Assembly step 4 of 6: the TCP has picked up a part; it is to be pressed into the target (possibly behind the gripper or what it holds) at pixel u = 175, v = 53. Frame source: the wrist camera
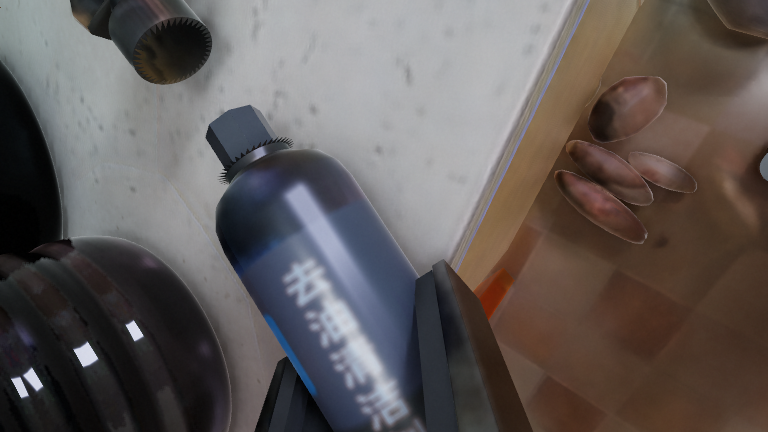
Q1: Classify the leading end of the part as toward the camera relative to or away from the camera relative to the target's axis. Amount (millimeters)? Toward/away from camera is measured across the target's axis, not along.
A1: toward, 0.1 mm
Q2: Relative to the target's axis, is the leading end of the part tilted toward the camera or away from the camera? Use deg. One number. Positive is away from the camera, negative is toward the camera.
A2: -6
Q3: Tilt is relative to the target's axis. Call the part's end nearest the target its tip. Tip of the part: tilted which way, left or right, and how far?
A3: 6° to the right
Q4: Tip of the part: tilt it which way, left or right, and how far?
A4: 6° to the left
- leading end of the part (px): [233, 123]
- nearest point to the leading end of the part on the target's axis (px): [232, 124]
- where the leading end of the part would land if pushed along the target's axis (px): [175, 52]
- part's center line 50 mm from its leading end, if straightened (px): [321, 232]
